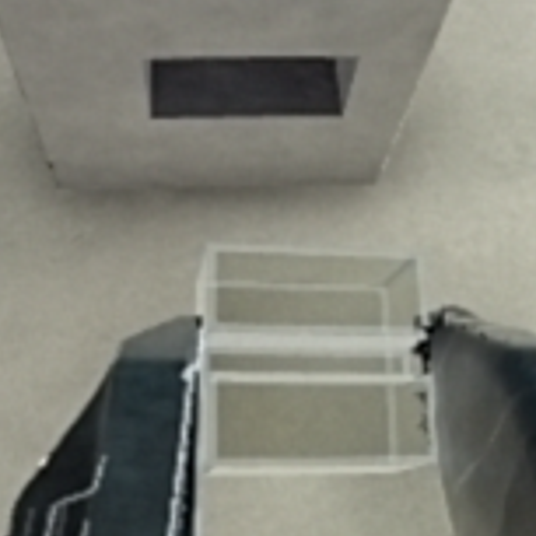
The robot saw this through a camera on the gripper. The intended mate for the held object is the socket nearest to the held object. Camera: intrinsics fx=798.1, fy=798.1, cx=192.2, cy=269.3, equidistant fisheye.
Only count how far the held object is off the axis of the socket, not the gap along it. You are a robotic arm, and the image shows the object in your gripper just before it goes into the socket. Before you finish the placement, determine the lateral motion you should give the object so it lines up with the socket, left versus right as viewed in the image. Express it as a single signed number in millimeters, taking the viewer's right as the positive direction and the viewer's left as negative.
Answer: -6.4 mm
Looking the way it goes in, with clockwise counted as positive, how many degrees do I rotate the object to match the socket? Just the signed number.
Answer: -6
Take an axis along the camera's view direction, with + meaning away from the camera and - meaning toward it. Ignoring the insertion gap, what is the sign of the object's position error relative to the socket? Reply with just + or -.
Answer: +
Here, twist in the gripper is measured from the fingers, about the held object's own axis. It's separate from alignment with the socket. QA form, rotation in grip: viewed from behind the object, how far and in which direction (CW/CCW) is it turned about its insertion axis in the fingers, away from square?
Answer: 6° CW
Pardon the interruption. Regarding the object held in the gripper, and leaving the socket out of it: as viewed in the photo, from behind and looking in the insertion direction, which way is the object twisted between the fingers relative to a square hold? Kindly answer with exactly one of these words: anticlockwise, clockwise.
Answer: clockwise
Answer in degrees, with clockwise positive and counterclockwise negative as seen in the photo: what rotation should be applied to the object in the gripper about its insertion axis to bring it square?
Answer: -6°
